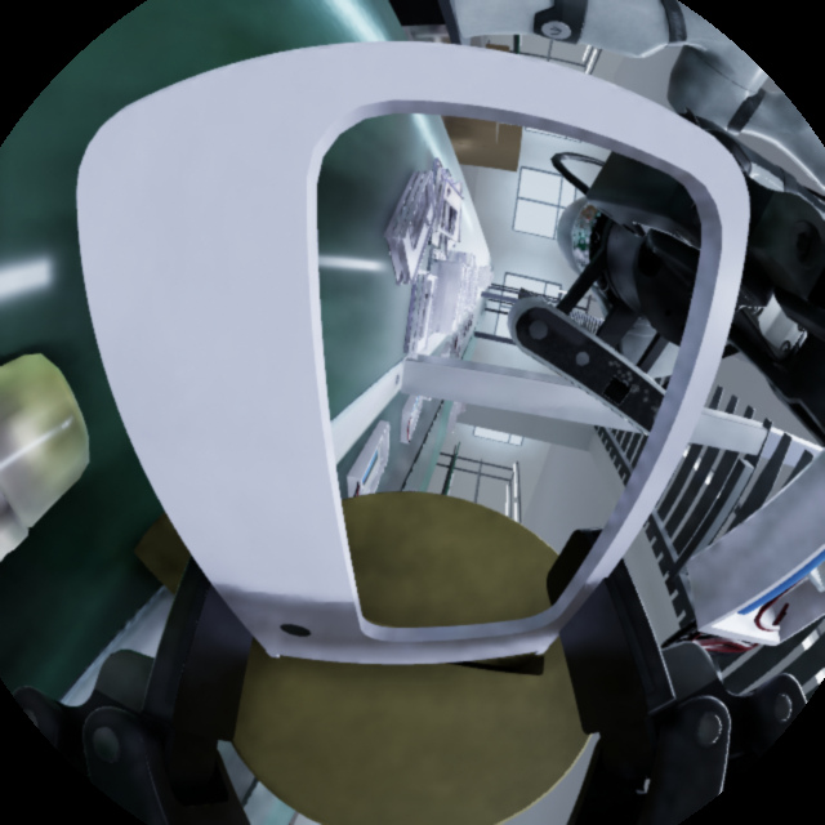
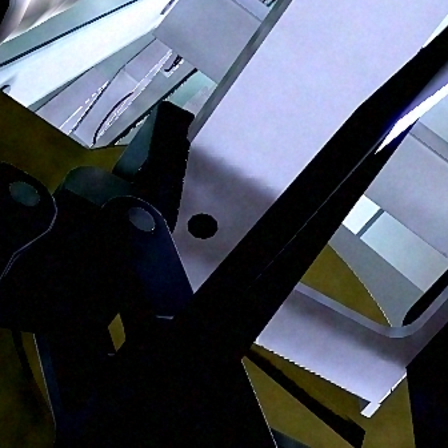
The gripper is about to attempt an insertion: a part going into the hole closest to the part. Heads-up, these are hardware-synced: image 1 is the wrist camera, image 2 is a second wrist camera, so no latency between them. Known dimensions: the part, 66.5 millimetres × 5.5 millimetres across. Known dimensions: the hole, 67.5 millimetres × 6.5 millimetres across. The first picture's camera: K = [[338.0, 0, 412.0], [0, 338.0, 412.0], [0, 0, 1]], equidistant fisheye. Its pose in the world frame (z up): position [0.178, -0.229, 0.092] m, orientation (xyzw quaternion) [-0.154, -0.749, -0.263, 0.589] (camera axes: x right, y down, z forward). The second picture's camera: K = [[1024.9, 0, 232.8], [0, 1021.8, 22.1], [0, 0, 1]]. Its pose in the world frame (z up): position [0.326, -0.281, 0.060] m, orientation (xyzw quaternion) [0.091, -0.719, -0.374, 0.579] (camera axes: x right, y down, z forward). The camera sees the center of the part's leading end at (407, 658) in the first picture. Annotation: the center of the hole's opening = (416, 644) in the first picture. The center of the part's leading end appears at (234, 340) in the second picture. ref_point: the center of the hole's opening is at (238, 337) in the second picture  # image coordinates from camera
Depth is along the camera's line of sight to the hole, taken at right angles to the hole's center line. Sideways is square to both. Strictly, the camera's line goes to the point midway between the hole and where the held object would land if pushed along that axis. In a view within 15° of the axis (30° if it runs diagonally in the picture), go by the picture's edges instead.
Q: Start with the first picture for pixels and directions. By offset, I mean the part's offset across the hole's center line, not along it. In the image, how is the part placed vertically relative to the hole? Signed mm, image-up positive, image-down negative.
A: -4.4 mm
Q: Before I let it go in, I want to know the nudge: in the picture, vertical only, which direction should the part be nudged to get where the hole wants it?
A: Up
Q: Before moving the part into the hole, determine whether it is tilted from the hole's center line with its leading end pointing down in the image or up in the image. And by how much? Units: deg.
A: Down, 5°
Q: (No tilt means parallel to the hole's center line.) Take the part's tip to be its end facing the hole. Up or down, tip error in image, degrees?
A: Down 5°
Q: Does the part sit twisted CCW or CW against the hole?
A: It sits twisted 16° CCW.
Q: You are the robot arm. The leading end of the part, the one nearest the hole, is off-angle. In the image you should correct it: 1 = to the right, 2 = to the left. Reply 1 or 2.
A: 2
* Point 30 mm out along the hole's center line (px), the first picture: (431, 600)
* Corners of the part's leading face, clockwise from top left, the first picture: (274, 639), (538, 636), (543, 653), (270, 656)
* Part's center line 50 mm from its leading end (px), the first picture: (415, 532)
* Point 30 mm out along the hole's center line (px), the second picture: (324, 250)
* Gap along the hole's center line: 2.5 mm
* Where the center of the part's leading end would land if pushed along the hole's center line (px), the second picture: (227, 347)
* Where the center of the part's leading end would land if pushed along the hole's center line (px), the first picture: (407, 660)
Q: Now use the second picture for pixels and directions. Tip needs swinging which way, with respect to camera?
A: Away from the camera.
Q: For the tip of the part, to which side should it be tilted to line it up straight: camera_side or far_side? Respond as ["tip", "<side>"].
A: ["tip", "far_side"]
